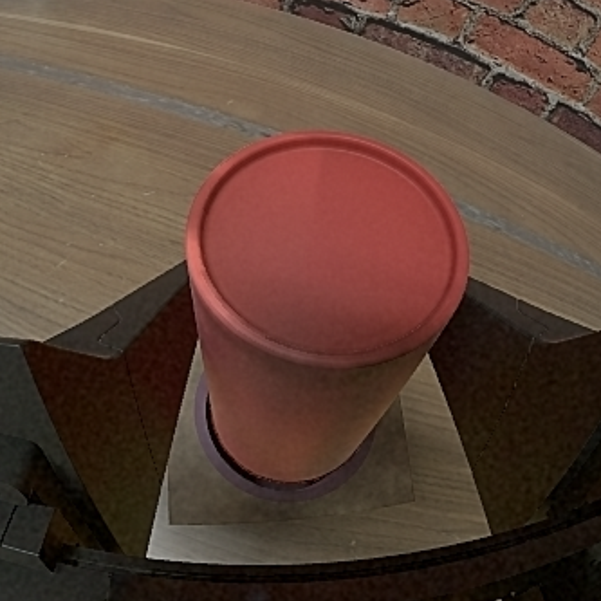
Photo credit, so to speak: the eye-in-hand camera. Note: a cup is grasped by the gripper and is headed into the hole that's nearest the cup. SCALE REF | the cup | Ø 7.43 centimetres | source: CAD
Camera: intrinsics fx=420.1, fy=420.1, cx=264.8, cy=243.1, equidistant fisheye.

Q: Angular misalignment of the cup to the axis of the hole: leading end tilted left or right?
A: right
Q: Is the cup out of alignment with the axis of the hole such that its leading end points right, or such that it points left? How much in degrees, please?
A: right, 9 deg
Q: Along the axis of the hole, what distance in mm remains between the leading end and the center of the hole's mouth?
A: Can't tell exactly from this far: roughly 0 to 18 mm. A closer look would settle it.
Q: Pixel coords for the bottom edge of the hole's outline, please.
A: [290, 491]
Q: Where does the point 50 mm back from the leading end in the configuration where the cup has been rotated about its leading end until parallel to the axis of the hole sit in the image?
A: [321, 375]
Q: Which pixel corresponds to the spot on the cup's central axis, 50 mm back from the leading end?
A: [298, 374]
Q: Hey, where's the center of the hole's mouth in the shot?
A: [289, 409]
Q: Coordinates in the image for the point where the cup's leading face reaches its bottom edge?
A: [292, 484]
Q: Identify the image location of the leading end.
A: [291, 405]
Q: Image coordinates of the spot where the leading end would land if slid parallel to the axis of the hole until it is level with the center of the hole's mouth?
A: [287, 408]
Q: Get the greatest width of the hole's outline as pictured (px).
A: 163 px
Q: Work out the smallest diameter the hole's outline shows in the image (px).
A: 155 px
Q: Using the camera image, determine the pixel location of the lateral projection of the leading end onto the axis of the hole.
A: [292, 406]
